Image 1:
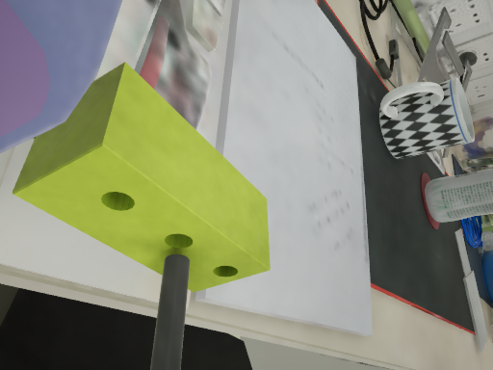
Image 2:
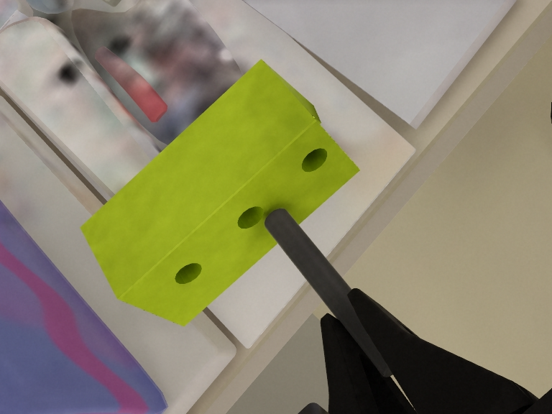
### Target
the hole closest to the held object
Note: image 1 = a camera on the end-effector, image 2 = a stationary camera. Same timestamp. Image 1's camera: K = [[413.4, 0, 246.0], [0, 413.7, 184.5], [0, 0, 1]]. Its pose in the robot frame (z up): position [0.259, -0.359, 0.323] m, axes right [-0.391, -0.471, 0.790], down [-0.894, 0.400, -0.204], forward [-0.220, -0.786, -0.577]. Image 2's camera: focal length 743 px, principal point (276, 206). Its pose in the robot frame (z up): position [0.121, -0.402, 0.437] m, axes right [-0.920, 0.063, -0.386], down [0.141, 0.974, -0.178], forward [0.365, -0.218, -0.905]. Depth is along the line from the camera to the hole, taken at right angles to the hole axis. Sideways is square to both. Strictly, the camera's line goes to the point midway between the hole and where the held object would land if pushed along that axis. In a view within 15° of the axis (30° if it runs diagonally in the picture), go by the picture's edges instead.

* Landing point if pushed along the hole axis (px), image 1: (178, 251)
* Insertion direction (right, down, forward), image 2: [-0.50, -0.66, 0.57]
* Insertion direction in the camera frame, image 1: [-0.01, -0.79, 0.61]

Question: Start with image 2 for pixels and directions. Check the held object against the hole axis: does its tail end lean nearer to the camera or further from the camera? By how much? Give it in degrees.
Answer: Further, 1°
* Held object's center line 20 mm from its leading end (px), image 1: (171, 314)

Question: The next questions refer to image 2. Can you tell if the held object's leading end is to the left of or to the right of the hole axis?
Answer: Right
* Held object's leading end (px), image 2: (274, 217)
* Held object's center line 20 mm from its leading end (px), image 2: (308, 258)
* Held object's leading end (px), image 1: (177, 258)
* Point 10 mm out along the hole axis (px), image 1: (176, 267)
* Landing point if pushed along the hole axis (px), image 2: (270, 211)
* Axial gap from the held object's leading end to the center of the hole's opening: 3 mm
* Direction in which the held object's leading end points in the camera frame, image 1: [0.00, -0.81, 0.59]

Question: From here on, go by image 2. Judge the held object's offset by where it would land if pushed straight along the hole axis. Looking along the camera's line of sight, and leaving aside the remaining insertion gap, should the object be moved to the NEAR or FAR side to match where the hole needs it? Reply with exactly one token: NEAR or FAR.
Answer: NEAR

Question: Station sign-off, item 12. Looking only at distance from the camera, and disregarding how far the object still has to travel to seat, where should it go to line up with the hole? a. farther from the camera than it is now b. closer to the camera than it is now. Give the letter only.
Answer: b
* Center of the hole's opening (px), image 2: (250, 217)
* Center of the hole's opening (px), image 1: (178, 241)
